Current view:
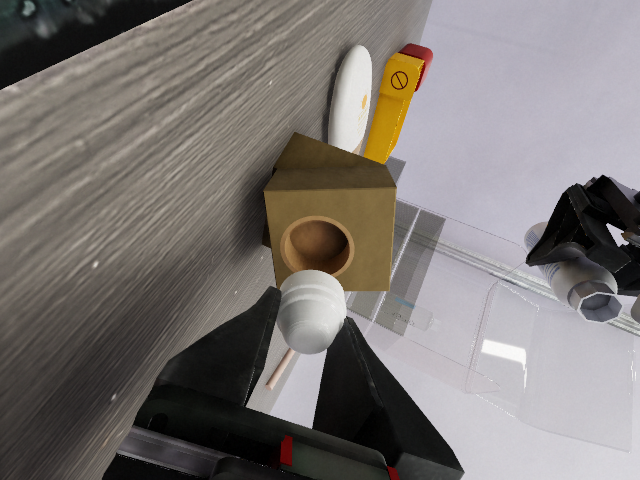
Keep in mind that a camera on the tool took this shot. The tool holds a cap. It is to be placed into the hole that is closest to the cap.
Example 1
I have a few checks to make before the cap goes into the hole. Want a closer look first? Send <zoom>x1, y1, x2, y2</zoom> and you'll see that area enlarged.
<zoom>210, 180, 420, 390</zoom>
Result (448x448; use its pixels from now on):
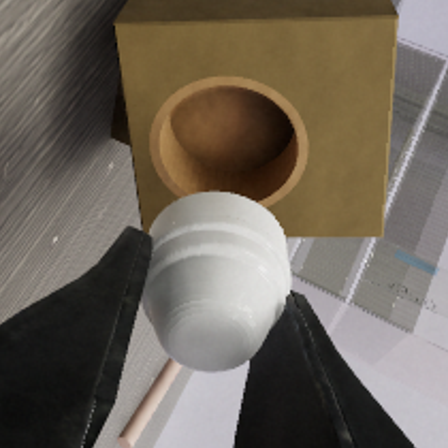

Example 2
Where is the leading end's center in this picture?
x=216, y=248

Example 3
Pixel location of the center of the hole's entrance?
x=228, y=149

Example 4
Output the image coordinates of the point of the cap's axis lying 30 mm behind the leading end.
x=208, y=342

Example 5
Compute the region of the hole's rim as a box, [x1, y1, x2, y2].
[159, 85, 298, 206]

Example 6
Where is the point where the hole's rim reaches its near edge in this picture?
x=236, y=86

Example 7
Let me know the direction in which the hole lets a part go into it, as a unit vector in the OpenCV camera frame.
[0.06, -0.47, 0.88]

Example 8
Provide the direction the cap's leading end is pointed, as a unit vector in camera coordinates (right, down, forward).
[0.04, -0.48, 0.88]

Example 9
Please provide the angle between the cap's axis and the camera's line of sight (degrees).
39.2°

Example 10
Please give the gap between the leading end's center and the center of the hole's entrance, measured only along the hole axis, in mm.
24 mm

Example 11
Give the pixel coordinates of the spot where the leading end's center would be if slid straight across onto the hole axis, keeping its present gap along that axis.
x=221, y=200

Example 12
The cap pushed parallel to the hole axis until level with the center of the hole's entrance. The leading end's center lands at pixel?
x=223, y=193

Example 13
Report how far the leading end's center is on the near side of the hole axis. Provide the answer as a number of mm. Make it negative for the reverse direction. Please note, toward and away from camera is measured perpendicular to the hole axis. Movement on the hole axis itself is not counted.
-14

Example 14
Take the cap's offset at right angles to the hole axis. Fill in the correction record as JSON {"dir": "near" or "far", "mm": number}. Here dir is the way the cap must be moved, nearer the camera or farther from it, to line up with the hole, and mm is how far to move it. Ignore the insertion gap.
{"dir": "near", "mm": 14}

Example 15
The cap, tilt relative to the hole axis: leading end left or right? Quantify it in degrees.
left, 1.3°
